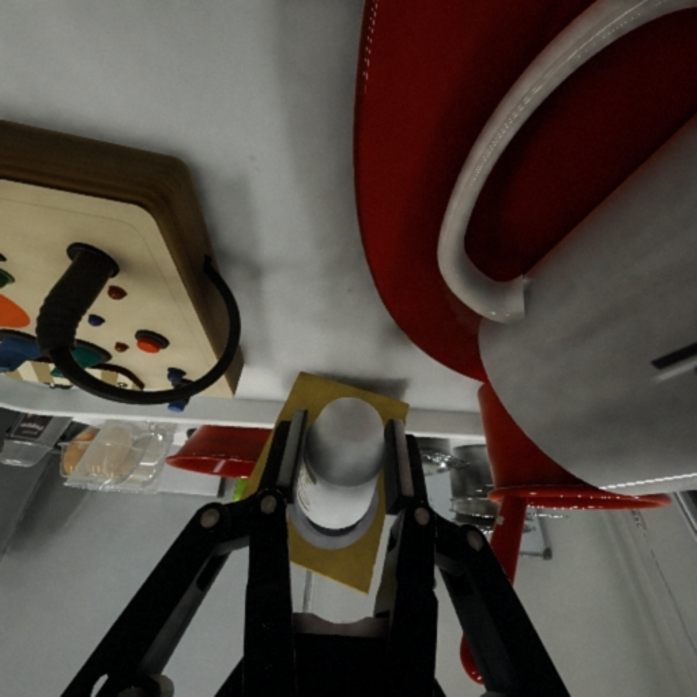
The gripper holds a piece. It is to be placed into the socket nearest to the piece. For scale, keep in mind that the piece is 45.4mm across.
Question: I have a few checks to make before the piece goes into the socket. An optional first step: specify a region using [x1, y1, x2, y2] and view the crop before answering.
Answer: [240, 380, 440, 580]
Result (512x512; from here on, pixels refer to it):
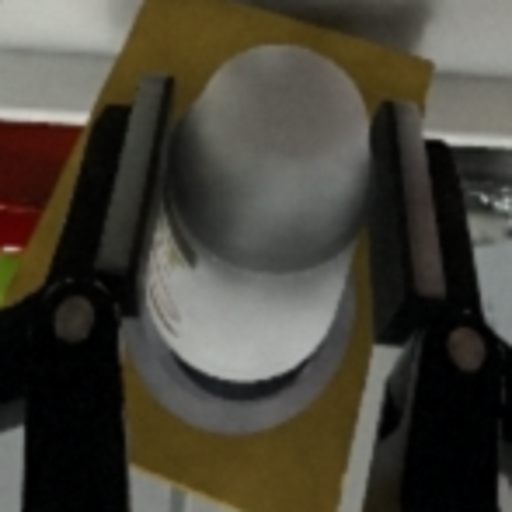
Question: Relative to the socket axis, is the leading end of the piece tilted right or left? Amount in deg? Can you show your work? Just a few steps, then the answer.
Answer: Leading end at [243, 269]
50 mm back along its center line: [273, 161]
If it were straight, that would be at [235, 234]
The difference has a component of 36.6 px right
At about 5.55 px/mm, that's 36.6 / 5.55 = 6.6 mm
Its back end leans asin(6.6 / 50) = 8° that way, so its leading end points left
Answer: Left, 8°
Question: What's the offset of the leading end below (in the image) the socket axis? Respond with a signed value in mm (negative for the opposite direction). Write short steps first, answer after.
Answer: Leading end at [243, 269], socket at [238, 290]
Gap along the axis ≈ 9.1 mm
Pushed straight in, it lands at [244, 274]
Its miss has a component of 15.9 px up in the image
Scale that way ≈ 4.6 px/mm
Offset = 15.9 / 4.6 = 3.5 mm
Answer: -3.5
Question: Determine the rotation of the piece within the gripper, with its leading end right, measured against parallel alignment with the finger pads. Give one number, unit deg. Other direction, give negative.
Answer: 0
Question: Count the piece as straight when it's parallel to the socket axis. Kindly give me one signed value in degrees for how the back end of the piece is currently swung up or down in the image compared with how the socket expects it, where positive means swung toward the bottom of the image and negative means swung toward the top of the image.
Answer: -15°
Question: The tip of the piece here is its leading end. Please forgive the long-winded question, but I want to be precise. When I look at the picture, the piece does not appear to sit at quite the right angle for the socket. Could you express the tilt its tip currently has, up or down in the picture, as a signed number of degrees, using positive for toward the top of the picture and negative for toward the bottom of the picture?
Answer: -15°
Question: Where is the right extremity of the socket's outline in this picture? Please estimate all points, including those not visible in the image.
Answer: [334, 290]
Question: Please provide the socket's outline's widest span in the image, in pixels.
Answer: 218 px
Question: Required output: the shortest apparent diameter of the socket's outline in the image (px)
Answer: 192 px
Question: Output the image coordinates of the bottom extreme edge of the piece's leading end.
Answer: [243, 382]
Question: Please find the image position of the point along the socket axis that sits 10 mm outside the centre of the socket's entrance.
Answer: [237, 285]
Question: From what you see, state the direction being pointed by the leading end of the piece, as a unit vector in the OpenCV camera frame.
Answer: [-0.14, 0.74, 0.66]
